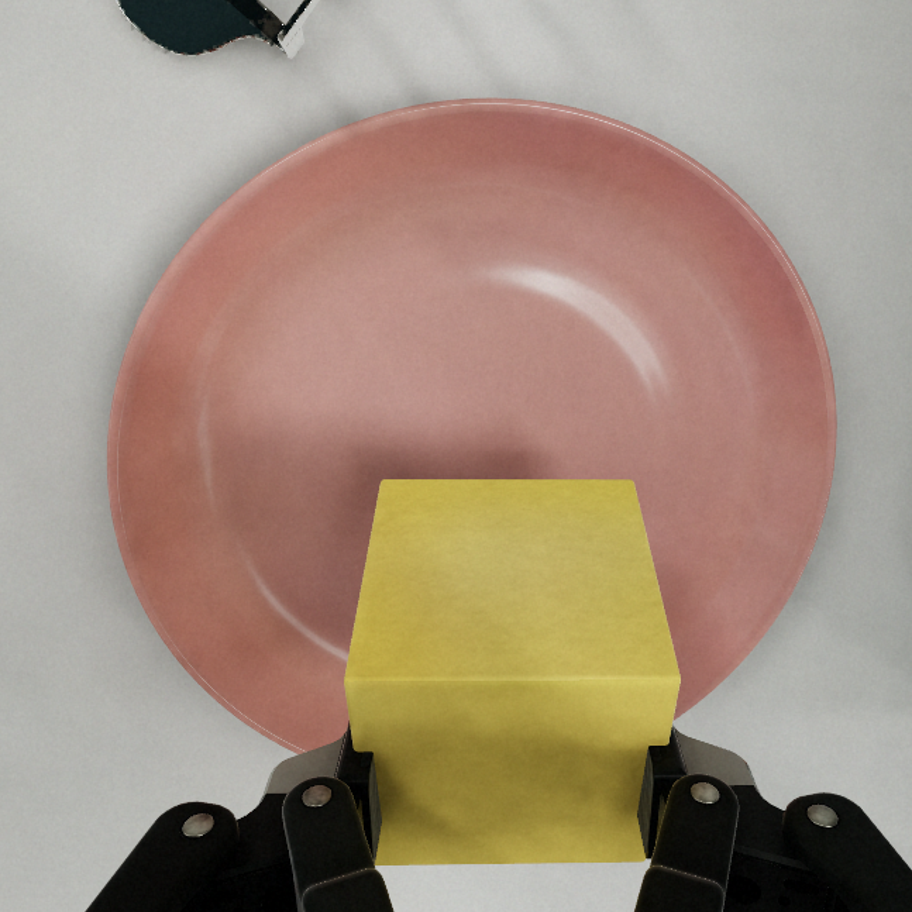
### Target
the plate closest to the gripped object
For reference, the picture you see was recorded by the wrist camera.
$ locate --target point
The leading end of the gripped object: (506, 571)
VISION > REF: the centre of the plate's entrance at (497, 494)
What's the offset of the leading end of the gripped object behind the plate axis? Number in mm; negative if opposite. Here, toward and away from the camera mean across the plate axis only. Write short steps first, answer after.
Leading end at (506, 571), plate at (497, 494)
Gap along the axis ≈ 18.9 mm
Pushed straight in, it lands at (495, 539)
Its miss has a component of 41.6 px away from the viewer
Scale that way ≈ 3.31 px/mm
Offset = 41.6 / 3.31 = 12.6 mm
Final answer: 12.6
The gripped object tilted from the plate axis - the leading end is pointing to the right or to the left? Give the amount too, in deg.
Right, 12 degrees
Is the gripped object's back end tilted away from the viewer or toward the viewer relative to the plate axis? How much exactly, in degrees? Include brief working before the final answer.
Leading end at (506, 571)
50 mm back along its center line: (509, 733)
If it were straight, that would be at (545, 686)
The difference has a component of 38.1 px away from the viewer
At about 4.01 px/mm, that's 38.1 / 4.01 = 9.5 mm
Its back end leans asin(9.5 / 50) = 11° that way, so its leading end points toward the viewer
Final answer: Away, 11 degrees
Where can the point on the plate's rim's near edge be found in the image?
(367, 131)
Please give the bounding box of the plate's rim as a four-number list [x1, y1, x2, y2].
[121, 111, 827, 780]
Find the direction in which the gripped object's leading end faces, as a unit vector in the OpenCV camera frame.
[-0.03, -0.57, 0.82]
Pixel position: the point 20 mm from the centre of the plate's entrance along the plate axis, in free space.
(509, 524)
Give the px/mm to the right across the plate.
3.7
